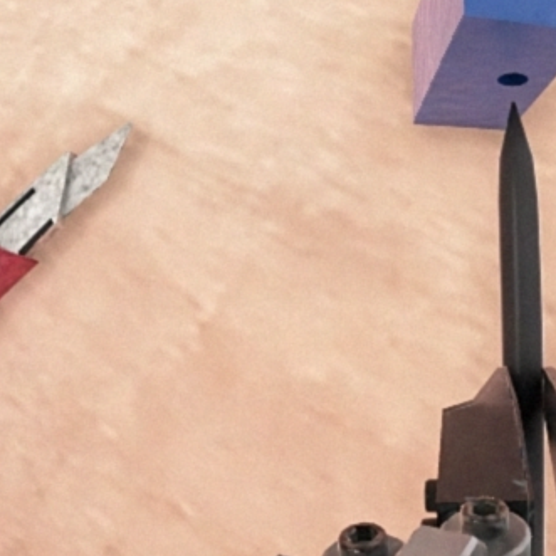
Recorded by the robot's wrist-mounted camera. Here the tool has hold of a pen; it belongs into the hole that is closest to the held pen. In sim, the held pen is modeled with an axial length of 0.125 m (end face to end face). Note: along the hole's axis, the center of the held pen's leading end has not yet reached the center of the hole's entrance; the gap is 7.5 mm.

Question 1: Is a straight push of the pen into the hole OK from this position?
Not yet. Shift the pen 3 mm away from the camera. Then slide it straight in.
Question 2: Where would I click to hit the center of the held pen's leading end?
(513, 102)
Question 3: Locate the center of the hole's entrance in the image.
(512, 79)
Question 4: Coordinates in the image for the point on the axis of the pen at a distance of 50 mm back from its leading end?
(521, 320)
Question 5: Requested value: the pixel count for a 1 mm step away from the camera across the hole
1.9
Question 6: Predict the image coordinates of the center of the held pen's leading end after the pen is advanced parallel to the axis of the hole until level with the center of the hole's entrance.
(511, 73)
